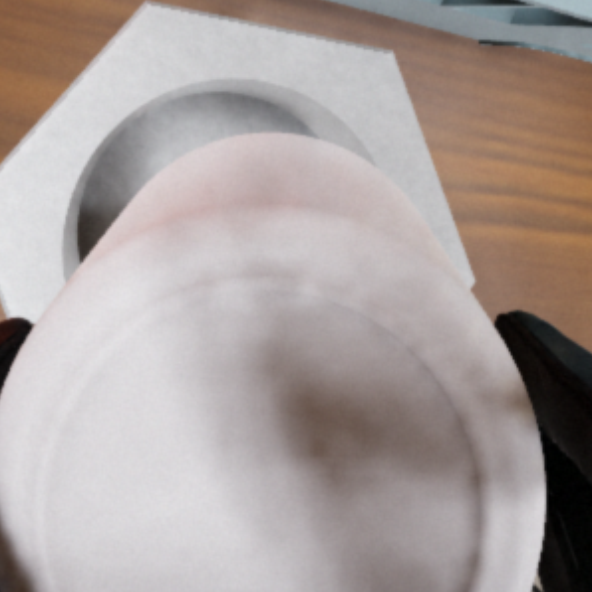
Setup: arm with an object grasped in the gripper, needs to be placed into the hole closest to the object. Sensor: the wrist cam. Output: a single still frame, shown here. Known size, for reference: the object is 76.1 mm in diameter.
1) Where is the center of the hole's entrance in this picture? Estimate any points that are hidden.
(235, 245)

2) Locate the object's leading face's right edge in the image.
(447, 309)

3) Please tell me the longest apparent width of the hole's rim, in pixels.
341

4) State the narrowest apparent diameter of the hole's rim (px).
329

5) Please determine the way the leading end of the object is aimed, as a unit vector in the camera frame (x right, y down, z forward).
[0.01, 0.05, 1.00]

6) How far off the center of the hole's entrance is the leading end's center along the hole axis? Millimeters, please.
Hard to tell from nearly end-on: about 8 to 26 mm. A side view would help.

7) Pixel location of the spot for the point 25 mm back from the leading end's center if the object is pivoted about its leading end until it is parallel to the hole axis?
(295, 339)

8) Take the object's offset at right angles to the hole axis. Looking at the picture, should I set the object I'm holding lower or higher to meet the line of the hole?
higher

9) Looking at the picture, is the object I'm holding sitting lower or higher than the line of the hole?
lower

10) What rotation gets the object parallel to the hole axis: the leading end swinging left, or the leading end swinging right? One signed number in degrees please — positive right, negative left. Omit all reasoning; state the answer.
-10.7

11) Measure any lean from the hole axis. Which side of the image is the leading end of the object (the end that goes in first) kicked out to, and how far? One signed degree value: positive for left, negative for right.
-10.7°

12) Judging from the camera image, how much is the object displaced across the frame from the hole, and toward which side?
5 mm toward the right

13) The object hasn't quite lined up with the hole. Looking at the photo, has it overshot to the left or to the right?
It has overshot to the right.
